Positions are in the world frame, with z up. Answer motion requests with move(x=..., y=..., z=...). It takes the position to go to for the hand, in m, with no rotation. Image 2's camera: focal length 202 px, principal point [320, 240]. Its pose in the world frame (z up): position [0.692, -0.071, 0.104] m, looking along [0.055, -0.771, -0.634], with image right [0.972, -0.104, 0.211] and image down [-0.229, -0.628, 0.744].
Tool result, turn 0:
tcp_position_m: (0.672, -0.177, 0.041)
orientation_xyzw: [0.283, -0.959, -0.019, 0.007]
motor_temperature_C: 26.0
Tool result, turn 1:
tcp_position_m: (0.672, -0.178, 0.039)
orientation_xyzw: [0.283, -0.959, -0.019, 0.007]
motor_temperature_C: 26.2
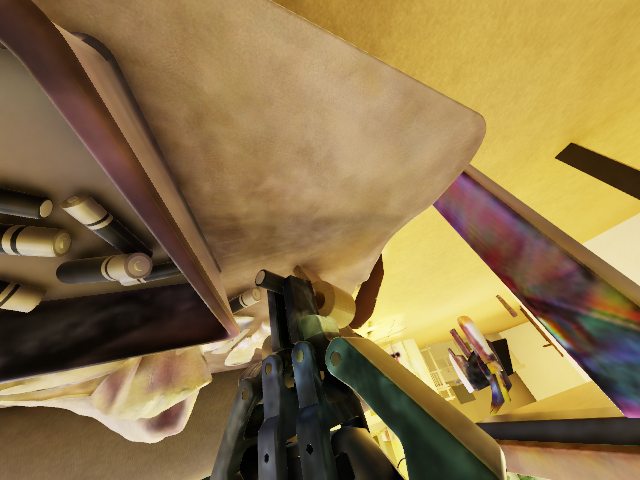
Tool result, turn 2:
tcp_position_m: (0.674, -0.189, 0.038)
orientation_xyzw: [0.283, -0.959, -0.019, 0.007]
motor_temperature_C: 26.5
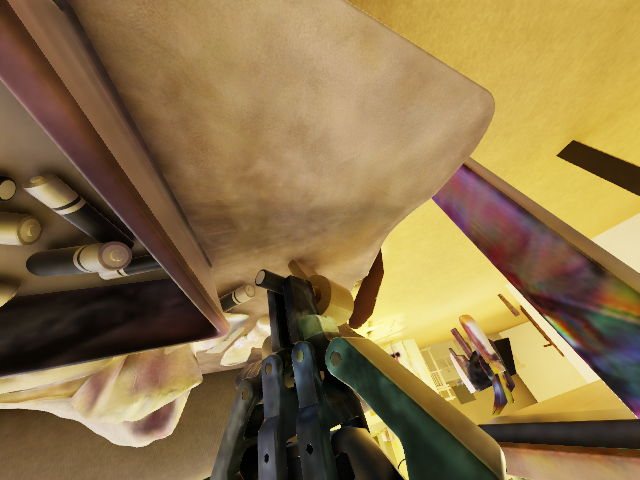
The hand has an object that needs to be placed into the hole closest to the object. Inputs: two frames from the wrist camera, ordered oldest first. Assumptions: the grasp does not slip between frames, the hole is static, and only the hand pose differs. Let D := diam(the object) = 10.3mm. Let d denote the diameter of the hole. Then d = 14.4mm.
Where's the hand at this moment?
(0.674, -0.189, 0.038)
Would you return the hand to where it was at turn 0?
move(x=0.672, y=-0.177, z=0.041)
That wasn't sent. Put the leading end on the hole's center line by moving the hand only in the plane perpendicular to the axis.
move(x=0.674, y=-0.189, z=0.038)
